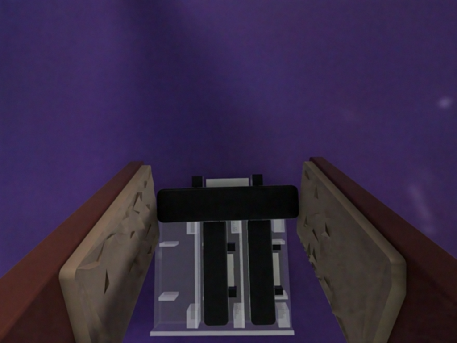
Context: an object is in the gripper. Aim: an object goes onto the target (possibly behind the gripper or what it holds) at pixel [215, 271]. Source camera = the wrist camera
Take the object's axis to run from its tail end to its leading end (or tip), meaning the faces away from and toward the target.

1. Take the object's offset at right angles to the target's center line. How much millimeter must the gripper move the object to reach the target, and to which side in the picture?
6.0 mm to the left
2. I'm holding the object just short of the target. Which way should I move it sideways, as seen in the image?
Left.
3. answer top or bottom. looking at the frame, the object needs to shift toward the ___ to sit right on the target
bottom
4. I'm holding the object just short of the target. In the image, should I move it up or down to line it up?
down
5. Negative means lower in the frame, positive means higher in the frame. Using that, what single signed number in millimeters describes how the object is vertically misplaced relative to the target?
+26.6 mm
